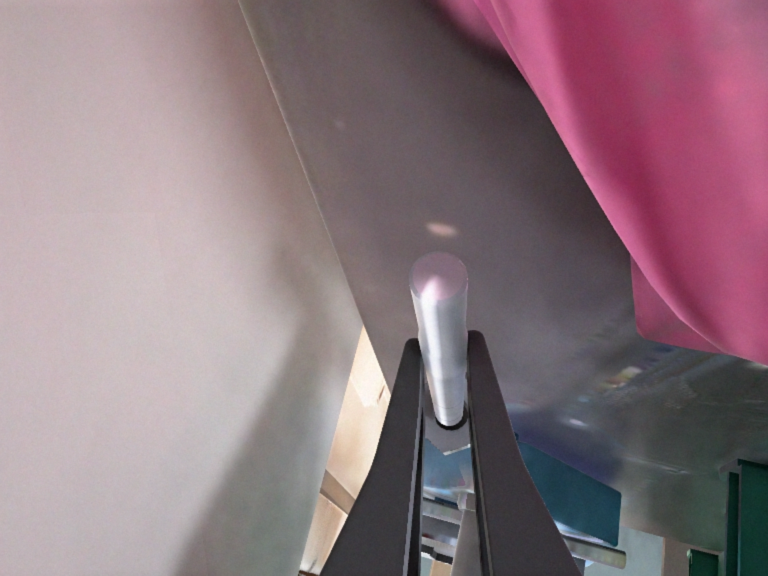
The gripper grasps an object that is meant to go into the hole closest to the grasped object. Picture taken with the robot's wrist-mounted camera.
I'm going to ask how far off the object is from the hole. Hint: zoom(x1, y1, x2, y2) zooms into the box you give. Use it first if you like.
zoom(410, 370, 510, 470)
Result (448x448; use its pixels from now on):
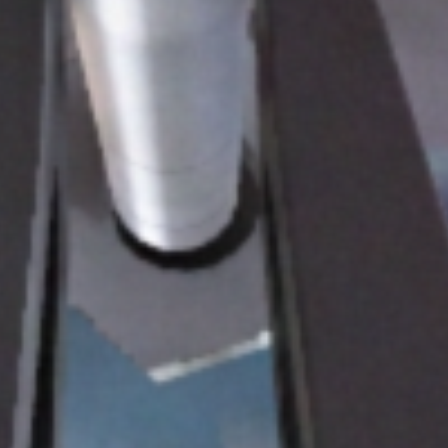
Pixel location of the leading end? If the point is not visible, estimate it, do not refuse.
[174, 187]
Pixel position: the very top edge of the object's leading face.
[172, 124]
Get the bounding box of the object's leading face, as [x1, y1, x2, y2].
[111, 124, 237, 251]
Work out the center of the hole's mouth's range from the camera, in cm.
22.8 cm
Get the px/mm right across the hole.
11.4
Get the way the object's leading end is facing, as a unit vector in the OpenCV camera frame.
[0.12, 0.36, 0.92]
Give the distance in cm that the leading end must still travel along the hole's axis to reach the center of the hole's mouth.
Unclear when looking along the axis: probably 0 to 0.9 cm. A look from the side would help.
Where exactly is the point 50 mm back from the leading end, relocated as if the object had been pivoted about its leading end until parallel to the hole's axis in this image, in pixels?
[153, 118]
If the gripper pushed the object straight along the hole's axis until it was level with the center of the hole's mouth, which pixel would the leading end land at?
[175, 189]
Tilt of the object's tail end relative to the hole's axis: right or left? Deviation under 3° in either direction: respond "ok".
ok
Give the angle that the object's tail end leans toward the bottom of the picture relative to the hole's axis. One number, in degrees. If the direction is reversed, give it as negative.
-4
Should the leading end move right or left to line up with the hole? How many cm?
Right, 0.1 cm
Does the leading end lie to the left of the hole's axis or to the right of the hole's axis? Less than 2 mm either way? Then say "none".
none
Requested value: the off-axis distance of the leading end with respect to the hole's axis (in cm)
0.1 cm
